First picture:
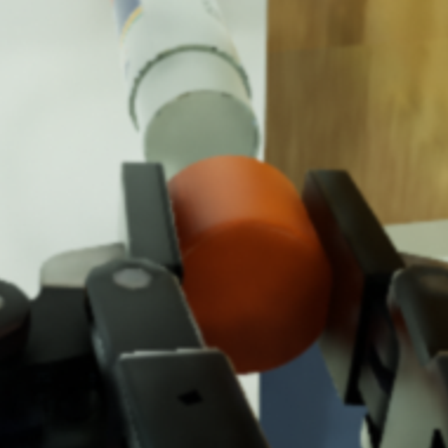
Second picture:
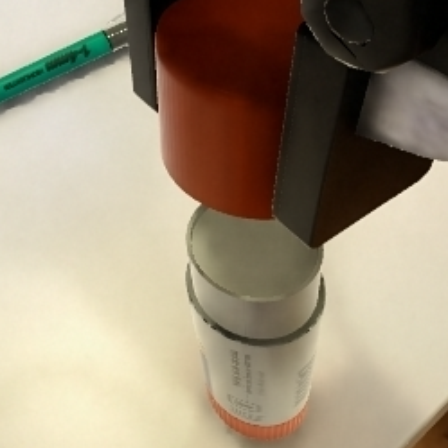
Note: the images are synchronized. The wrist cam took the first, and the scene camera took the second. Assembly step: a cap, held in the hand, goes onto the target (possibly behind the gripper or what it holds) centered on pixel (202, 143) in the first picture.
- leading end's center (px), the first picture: [226, 227]
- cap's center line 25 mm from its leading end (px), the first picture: [247, 301]
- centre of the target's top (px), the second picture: [252, 241]
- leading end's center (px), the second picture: [251, 147]
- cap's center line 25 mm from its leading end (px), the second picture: [260, 28]
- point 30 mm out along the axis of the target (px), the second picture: [250, 156]
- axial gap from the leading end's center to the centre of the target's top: 31.9 mm
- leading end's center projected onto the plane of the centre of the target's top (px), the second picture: [253, 239]
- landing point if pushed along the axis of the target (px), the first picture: [201, 141]
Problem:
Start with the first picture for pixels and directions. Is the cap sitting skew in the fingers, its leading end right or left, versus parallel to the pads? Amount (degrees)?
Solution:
right, 1°
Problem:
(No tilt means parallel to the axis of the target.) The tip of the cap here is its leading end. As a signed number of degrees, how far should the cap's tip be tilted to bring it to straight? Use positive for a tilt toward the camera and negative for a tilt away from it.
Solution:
+7°
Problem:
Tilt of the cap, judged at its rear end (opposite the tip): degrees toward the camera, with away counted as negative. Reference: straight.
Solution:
7°
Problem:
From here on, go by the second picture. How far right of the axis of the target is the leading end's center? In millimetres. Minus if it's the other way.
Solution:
0.2
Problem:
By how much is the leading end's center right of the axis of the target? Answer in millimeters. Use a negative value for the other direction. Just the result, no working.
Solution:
0.2
